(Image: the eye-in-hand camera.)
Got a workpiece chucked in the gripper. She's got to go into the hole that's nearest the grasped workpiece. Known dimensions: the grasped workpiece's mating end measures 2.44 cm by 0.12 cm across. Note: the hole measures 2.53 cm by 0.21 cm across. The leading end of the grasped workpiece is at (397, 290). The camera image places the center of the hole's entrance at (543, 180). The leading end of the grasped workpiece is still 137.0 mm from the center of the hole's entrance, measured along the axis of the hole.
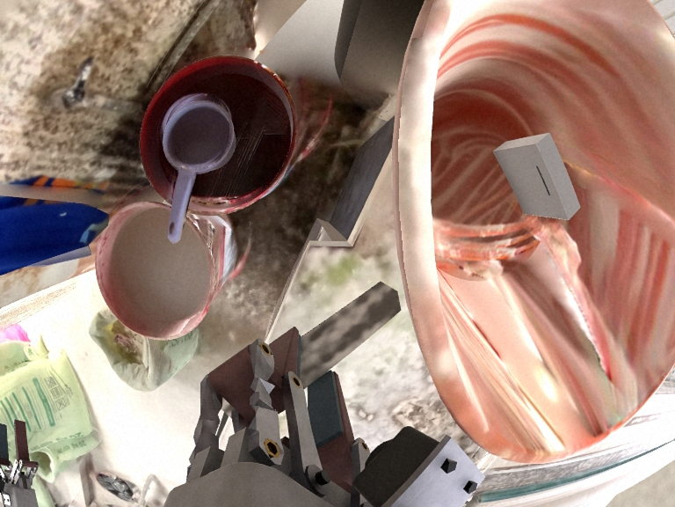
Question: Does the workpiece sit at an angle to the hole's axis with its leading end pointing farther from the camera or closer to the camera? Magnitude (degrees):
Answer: 5° farther

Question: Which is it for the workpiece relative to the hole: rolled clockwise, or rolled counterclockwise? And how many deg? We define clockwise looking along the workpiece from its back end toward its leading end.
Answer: 1° counterclockwise

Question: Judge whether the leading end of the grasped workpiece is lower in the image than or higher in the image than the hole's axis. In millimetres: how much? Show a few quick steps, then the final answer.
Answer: Leading end at (397, 290), hole at (543, 180)
Gap along the axis ≈ 137.0 mm
Pushed straight in, it lands at (539, 173)
Its miss has a component of 7.9 px up in the image
Scale that way ≈ 1.35 px/mm
Offset = 7.9 / 1.35 = 5.9 mm
Final answer: 5.9 mm higher

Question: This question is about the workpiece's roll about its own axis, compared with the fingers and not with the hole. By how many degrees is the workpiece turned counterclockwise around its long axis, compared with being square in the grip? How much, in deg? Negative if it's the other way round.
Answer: 0

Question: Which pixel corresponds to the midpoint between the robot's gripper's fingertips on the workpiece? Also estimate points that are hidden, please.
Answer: (304, 362)

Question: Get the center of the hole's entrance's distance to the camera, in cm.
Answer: 24.6 cm

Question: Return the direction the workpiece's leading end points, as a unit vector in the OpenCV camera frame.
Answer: [0.79, -0.60, 0.07]

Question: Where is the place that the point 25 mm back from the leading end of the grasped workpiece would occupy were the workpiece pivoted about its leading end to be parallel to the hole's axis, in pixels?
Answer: (365, 314)
